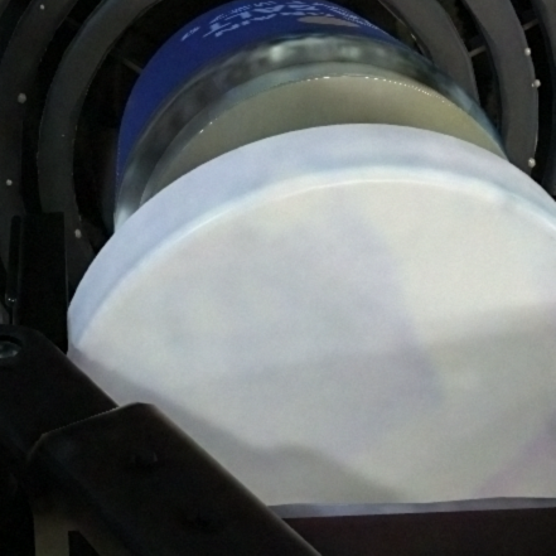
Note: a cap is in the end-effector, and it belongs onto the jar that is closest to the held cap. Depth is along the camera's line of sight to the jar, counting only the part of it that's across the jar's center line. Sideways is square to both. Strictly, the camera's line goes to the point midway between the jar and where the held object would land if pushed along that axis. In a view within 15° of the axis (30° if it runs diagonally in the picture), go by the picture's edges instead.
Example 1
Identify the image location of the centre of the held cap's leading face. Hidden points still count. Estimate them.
x=321, y=364
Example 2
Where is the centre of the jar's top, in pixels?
x=331, y=271
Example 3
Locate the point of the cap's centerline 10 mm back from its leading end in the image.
x=339, y=415
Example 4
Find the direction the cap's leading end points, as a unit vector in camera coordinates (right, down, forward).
[-0.03, -0.51, 0.86]
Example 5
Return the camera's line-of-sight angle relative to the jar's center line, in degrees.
20°
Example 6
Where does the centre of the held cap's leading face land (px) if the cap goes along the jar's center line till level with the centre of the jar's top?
x=289, y=289
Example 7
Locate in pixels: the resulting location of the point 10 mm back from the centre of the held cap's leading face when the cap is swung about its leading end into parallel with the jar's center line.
x=335, y=397
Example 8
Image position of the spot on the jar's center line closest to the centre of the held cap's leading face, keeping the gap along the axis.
x=372, y=343
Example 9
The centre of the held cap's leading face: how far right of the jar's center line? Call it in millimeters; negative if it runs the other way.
-6.7
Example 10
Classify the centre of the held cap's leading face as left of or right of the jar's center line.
Left
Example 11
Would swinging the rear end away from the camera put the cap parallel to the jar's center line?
No
